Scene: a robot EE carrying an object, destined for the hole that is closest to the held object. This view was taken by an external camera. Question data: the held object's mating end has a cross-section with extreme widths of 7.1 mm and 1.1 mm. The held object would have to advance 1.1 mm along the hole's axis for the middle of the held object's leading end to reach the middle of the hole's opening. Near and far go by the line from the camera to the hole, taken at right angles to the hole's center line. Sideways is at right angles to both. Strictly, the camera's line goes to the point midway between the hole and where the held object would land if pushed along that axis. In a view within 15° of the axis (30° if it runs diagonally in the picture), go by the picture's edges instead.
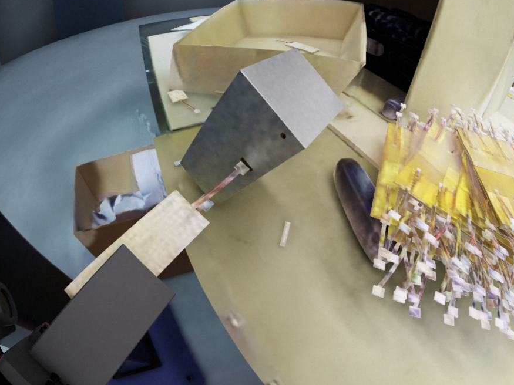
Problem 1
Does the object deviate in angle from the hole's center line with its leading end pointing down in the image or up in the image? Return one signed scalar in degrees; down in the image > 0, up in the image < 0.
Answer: 1.2

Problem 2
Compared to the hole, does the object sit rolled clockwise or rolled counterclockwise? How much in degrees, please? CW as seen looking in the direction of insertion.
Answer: Hard to tell from this view: somewhere between 10.0 degrees clockwise and 24.0 degrees counterclockwise. A closer look or another angle would help.

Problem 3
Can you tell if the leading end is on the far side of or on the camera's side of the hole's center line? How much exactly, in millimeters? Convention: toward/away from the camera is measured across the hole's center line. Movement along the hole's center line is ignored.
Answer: 0 mm

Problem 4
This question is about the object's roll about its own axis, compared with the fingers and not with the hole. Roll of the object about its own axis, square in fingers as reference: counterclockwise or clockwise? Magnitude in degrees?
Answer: Can't tell exactly from this view: somewhere between 1.0 degrees clockwise and 33.0 degrees counterclockwise. A closer look or another angle would help.

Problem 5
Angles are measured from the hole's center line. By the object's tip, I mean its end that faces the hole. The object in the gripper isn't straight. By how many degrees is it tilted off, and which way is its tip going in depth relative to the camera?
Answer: 5.0°, tip away from the camera
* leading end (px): (245, 165)
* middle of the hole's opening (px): (246, 164)
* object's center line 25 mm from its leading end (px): (216, 189)
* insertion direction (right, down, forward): [0.49, -0.53, 0.69]
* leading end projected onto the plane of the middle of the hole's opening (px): (246, 164)
